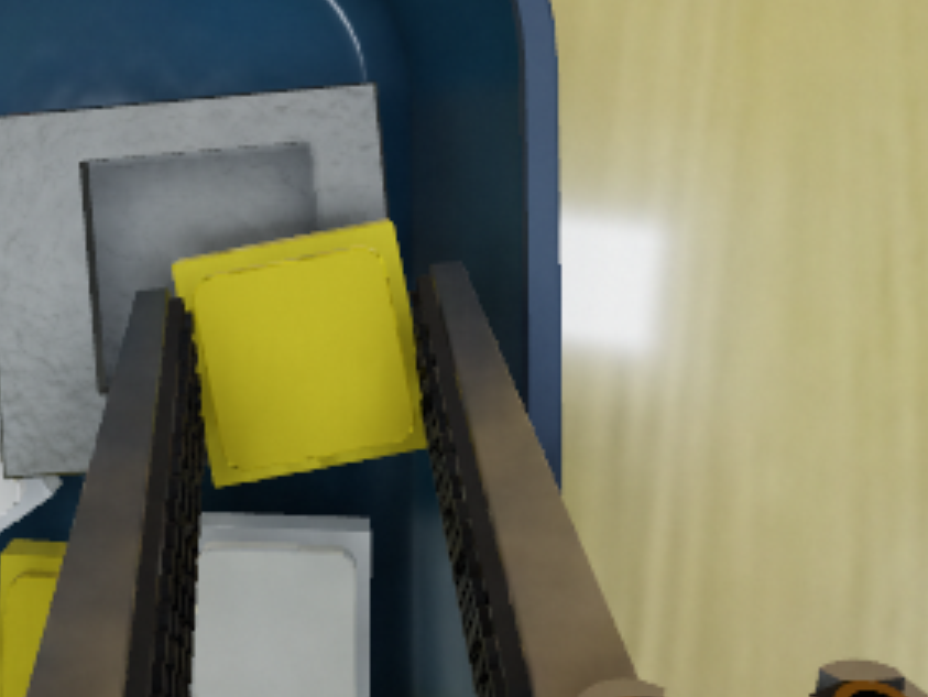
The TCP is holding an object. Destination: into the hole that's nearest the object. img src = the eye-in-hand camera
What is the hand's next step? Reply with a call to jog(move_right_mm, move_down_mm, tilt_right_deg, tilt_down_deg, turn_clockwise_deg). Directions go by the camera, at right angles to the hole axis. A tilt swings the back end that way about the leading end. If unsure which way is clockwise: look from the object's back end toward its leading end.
jog(-15.6, -10.2, 0, -1, 6)
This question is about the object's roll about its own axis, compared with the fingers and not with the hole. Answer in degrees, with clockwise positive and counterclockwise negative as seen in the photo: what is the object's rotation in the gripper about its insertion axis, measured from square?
-5.7°
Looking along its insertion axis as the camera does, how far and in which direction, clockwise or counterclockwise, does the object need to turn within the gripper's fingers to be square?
It needs to turn 5.7° clockwise in the fingers.
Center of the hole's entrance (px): (204, 267)
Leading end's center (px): (303, 345)
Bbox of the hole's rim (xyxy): [79, 140, 331, 395]
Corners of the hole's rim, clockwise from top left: (79, 161), (310, 140), (331, 376), (97, 395)
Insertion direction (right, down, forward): [0.06, 0.05, 1.00]
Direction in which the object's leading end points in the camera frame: [0.05, 0.04, 1.00]
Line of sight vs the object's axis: 7.6 deg
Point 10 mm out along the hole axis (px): (198, 272)
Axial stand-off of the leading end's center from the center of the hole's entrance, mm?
Hard to tell from nearly end-on: roughly 6 to 28 mm. A side view would help.
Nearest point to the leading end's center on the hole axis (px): (196, 274)
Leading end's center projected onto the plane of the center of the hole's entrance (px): (304, 334)
